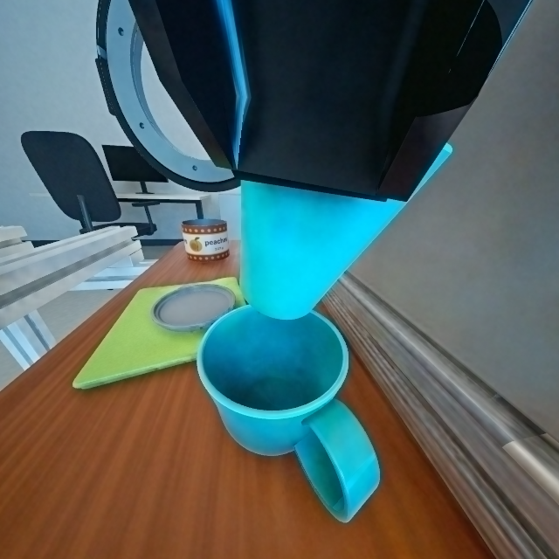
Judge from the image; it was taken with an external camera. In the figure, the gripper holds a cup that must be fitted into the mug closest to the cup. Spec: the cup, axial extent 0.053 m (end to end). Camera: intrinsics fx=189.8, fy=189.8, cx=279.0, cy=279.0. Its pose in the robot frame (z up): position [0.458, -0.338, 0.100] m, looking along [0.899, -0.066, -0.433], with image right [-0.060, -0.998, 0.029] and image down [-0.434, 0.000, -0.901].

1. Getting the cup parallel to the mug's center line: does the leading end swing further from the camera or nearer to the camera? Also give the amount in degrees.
Nearer, 17°
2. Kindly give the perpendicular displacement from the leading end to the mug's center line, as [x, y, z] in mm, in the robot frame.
[-5.6, 1.6, 0.0]
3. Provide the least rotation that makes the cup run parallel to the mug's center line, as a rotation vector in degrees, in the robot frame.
[-13, 18, 0]
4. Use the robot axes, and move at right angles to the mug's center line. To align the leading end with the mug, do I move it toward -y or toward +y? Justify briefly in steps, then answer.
Move to the right ≈ -1.3 mm, along [-0.06, -1.00, 0.00]
Move further from the camera ≈ -5.7 mm, along [1.00, -0.06, 0.00]
y: -1.3 × -1.0 + -5.7 × -0.06 = 1.6 mm
=> +y
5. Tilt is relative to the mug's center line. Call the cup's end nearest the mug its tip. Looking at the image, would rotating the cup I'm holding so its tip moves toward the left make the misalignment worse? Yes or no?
Yes
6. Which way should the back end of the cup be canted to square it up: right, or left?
It should be canted left.
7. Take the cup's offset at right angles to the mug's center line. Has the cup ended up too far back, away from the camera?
Yes
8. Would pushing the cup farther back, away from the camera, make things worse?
Yes
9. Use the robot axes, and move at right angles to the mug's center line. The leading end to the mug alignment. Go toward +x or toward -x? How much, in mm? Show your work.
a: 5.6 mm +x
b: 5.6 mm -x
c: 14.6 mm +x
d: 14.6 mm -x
Move to the right ≈ -1.3 mm, along [-0.06, -1.00, 0.00]
Move further from the camera ≈ -5.7 mm, along [1.00, -0.06, 0.00]
x: -1.3 × -0.06 + -5.7 × 1.0 = -5.6 mm
=> b
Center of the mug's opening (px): [273, 339]
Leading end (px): [278, 288]
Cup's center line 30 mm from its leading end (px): [306, 216]
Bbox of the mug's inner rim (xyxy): [202, 302, 343, 408]
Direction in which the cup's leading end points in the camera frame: [-0.26, 0.70, 0.66]
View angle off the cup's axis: 46°
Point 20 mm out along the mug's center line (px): [274, 296]
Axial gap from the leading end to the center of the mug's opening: 20.4 mm
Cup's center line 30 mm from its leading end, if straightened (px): [280, 205]
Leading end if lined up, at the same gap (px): [274, 295]
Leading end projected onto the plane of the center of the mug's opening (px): [277, 329]
